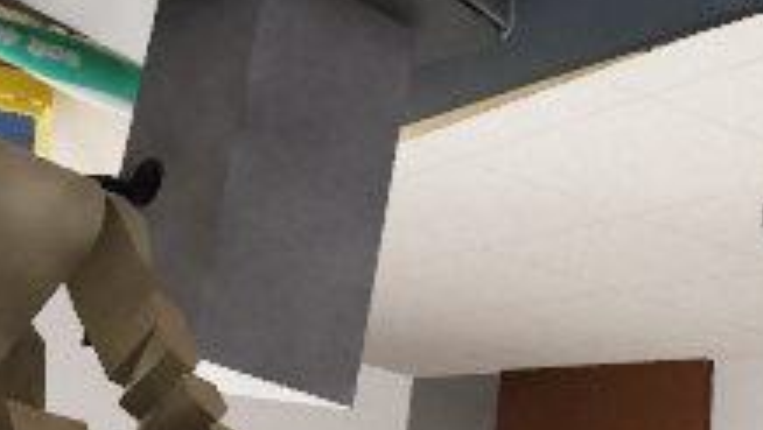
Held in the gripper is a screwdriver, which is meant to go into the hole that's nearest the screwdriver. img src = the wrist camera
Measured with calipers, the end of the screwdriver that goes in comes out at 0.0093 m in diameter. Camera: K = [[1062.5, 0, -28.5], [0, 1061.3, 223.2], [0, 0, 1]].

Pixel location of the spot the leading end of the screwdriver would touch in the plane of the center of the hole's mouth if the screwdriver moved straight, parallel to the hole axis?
(127, 204)

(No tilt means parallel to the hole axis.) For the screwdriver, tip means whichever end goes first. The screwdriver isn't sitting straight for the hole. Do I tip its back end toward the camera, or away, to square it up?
Away

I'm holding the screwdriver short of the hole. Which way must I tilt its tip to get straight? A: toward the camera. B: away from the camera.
A

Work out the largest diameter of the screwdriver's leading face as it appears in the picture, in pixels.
47 px

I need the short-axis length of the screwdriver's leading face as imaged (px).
34 px

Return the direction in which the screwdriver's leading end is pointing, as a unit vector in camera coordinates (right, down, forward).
[0.76, 0.14, 0.63]

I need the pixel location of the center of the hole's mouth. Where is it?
(145, 182)

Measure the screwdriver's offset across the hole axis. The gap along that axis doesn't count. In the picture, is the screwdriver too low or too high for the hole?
It's too low in the picture.

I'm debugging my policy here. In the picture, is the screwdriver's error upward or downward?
Downward

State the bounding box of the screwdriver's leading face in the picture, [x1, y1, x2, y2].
[100, 177, 136, 224]

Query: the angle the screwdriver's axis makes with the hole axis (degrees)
14°
